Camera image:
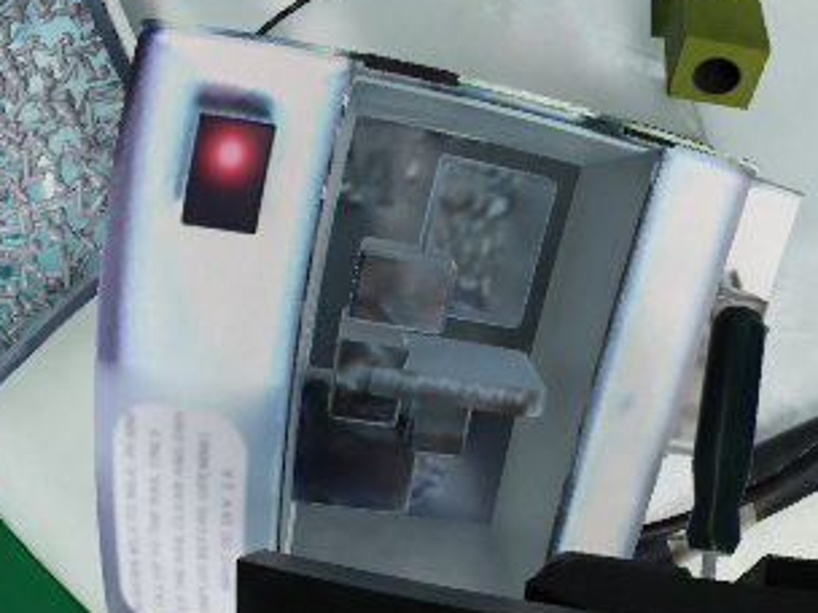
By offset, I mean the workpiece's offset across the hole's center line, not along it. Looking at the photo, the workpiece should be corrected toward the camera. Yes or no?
Yes
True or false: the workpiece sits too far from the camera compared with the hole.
True
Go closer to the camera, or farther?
Closer.
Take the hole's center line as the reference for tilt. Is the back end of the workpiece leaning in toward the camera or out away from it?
away
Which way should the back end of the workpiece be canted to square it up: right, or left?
It should be canted right.
